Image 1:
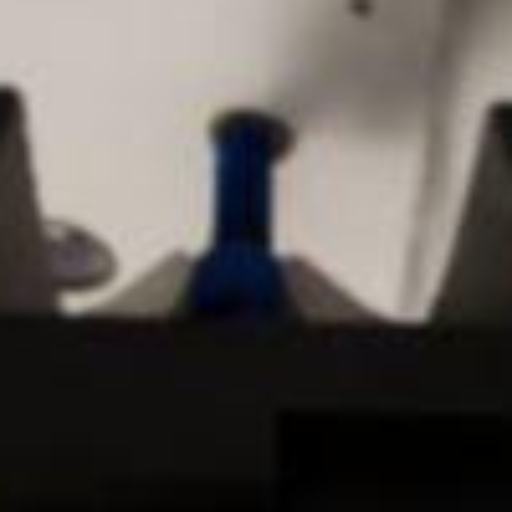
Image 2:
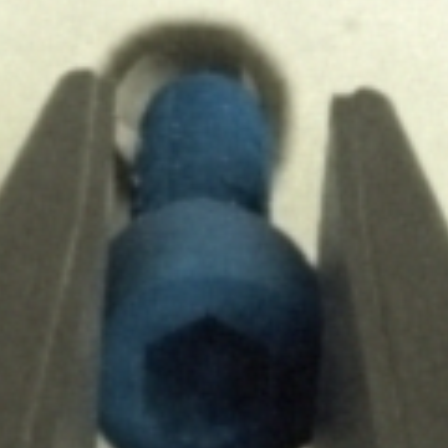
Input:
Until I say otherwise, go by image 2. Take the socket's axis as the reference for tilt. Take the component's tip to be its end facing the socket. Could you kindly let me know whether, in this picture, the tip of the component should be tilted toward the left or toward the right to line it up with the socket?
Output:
The tip should be tilted toward the left.
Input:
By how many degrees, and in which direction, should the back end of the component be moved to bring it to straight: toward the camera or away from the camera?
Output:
6°, toward the camera
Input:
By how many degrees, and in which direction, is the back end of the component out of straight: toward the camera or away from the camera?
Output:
6°, away from the camera
